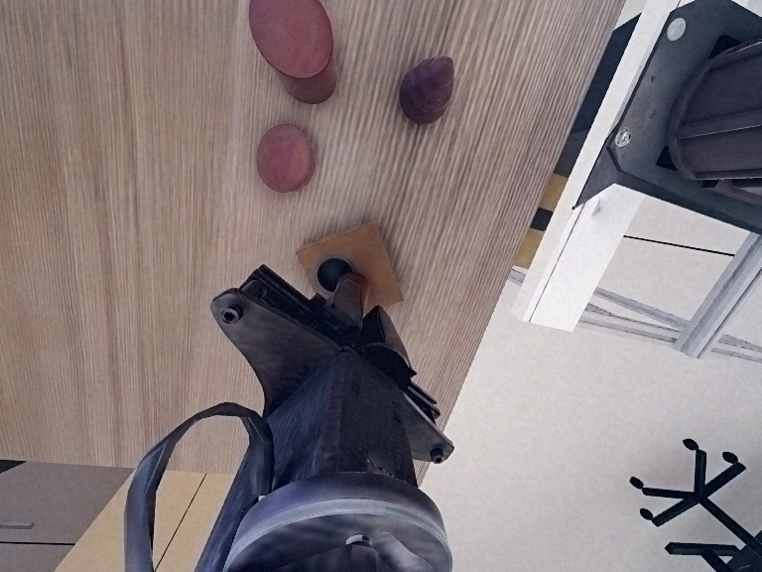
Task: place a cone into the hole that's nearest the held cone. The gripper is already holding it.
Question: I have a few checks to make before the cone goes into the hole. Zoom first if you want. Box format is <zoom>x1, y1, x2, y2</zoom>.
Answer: <zoom>260, 240, 410, 390</zoom>
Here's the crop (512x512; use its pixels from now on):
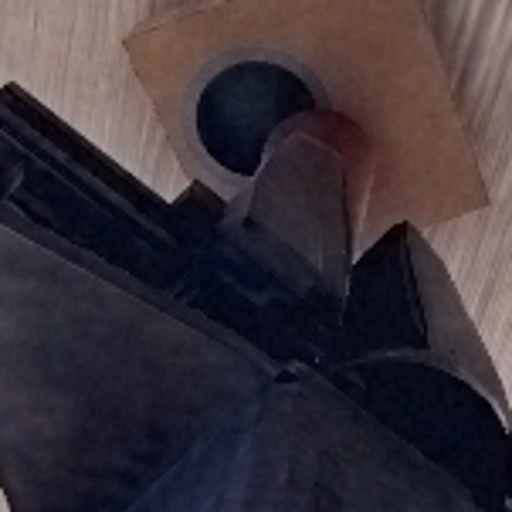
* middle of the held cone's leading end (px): (318, 162)
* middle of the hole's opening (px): (257, 120)
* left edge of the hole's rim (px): (195, 114)
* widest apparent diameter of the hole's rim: 123 px
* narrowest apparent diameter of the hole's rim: 115 px
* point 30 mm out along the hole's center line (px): (247, 168)
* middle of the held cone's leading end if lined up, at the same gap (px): (257, 121)
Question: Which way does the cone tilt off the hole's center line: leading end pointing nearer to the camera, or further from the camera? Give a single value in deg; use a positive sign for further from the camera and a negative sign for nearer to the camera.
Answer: 0.8
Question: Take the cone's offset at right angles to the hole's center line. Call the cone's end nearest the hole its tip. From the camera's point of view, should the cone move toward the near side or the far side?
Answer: Toward the near side.
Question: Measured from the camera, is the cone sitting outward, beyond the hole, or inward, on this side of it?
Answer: Outward
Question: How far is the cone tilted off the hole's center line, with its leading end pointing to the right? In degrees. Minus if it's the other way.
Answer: -0.7
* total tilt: 1.1 degrees
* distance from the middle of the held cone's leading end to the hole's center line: 16 mm
